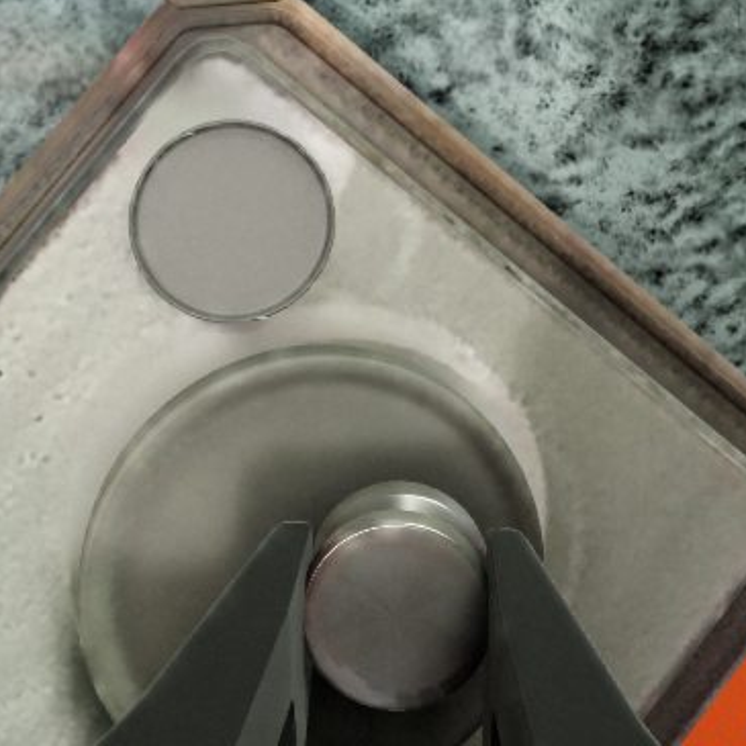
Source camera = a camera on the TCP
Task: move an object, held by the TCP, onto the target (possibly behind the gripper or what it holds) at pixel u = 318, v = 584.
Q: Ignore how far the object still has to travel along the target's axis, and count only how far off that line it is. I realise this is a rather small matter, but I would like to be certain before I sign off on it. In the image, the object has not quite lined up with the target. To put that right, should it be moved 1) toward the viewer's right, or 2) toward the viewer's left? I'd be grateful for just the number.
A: 2

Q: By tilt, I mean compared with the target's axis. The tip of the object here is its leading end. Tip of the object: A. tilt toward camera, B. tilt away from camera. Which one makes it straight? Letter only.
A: A

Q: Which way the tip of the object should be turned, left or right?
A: It should be turned to the left.

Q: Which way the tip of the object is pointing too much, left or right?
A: It points too much to the right.

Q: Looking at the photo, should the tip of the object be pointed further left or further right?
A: It should be pointed further left.
